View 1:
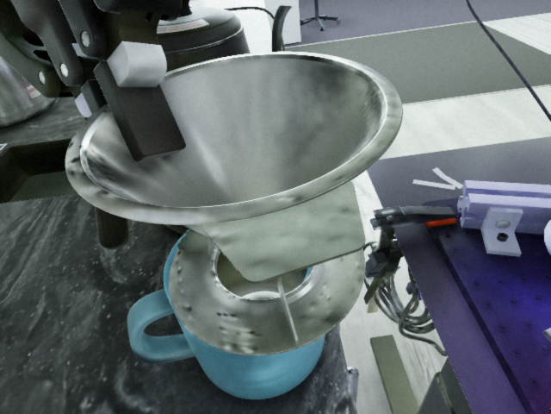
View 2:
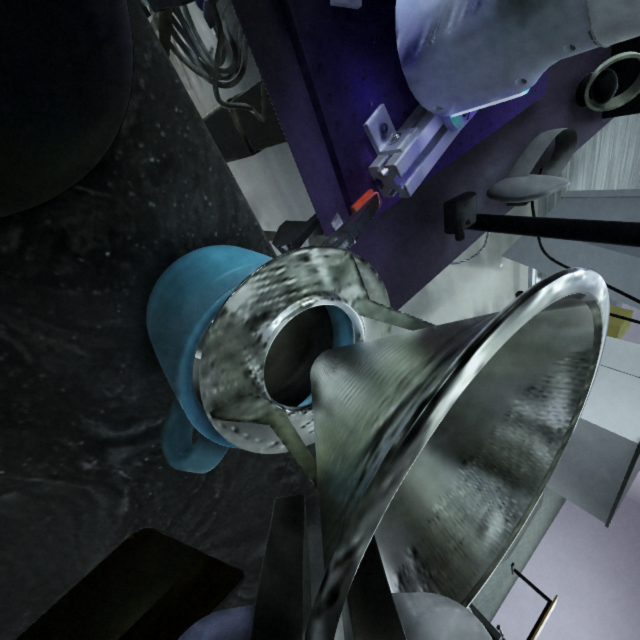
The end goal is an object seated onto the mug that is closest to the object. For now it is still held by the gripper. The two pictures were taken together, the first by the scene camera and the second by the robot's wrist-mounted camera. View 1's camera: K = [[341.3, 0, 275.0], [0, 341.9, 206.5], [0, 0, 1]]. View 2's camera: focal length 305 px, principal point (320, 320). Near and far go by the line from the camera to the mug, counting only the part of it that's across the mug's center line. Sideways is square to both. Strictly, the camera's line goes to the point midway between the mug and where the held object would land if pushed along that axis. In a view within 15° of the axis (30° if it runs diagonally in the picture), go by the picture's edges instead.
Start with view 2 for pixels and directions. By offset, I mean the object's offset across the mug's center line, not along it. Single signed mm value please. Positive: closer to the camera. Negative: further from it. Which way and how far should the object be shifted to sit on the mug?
9.2

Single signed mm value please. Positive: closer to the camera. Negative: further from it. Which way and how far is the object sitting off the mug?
-9.2

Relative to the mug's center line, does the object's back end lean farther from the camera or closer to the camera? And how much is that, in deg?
1° farther

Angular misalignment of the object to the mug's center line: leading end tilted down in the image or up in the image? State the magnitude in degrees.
1° up

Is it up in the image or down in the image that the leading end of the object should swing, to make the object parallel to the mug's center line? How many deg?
1° down

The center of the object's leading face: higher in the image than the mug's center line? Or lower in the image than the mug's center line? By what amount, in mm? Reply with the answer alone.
11.2 mm higher

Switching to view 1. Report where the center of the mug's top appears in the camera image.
(240, 256)

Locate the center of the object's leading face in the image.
(265, 259)

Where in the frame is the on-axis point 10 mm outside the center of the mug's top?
(237, 243)

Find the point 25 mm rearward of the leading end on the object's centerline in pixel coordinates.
(258, 224)

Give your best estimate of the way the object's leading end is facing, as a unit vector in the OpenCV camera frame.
[0.12, 0.74, 0.67]

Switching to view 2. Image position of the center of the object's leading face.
(312, 356)

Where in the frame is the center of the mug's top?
(281, 365)

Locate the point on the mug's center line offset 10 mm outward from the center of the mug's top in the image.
(293, 375)

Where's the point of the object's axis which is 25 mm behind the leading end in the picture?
(348, 383)

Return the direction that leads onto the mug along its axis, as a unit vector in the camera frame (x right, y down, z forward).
[-0.56, -0.30, 0.77]

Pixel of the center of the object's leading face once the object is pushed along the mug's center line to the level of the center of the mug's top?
(310, 355)

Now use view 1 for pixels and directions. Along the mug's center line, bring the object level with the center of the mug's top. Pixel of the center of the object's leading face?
(266, 262)
